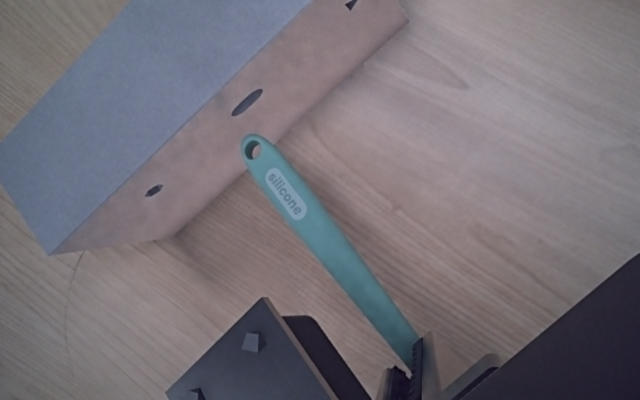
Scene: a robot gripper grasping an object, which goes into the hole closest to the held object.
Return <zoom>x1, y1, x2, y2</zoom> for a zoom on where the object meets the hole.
<zoom>150, 70, 350, 270</zoom>
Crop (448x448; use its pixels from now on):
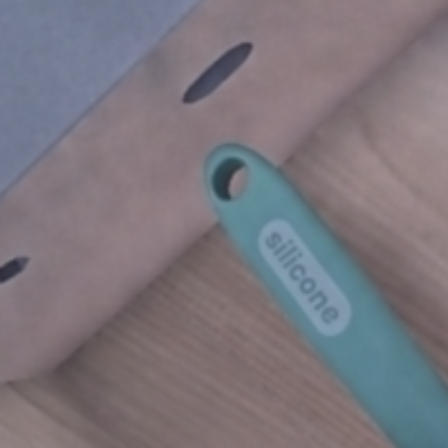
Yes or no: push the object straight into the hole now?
No. Swing the object's back end 15° away from the viewer, pivoting on its leading end. Move the object 8.7 mm to the right and 4.8 mm toward the viewer. Then push it straight in.
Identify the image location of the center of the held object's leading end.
(215, 152)
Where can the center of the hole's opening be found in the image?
(217, 73)
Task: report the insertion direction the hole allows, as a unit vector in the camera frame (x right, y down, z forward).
[-0.60, -0.78, 0.18]
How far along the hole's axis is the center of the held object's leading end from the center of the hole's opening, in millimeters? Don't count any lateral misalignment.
9.5 mm
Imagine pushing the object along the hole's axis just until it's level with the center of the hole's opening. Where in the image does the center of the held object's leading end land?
(184, 111)
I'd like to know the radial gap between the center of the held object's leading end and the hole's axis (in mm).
10.0
